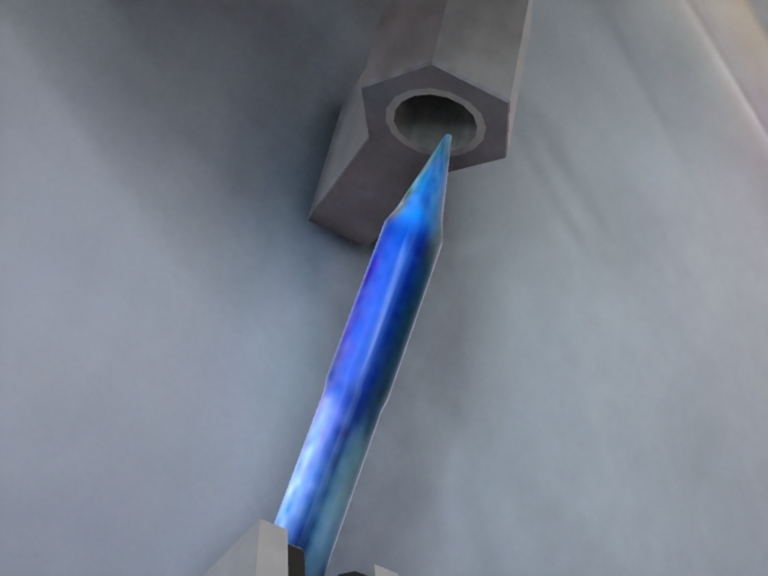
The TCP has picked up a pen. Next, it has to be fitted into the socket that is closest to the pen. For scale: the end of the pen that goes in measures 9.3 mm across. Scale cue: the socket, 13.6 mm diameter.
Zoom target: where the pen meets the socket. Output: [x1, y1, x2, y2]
[330, 10, 610, 290]
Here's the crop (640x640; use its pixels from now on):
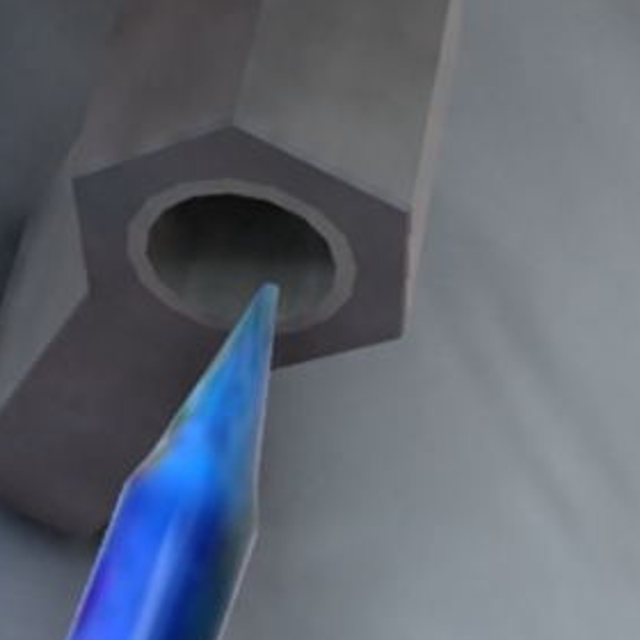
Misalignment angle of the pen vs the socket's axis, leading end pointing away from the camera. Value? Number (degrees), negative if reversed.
-9
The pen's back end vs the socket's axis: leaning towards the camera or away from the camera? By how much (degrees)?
away, 9°
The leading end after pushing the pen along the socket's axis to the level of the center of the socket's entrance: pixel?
(277, 258)
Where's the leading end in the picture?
(270, 287)
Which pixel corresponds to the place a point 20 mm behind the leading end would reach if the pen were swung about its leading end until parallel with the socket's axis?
(217, 523)
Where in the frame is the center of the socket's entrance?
(240, 260)
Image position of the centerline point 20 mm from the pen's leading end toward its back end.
(183, 535)
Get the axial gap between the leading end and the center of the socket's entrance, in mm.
2.7 mm
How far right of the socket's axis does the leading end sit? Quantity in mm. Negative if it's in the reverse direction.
2.5
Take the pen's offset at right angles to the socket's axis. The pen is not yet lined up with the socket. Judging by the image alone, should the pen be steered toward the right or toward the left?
Toward the left
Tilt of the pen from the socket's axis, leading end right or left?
right
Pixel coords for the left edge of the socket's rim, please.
(145, 239)
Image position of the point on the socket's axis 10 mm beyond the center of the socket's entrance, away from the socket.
(214, 371)
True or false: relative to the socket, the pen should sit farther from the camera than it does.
True
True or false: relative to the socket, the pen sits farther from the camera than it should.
False
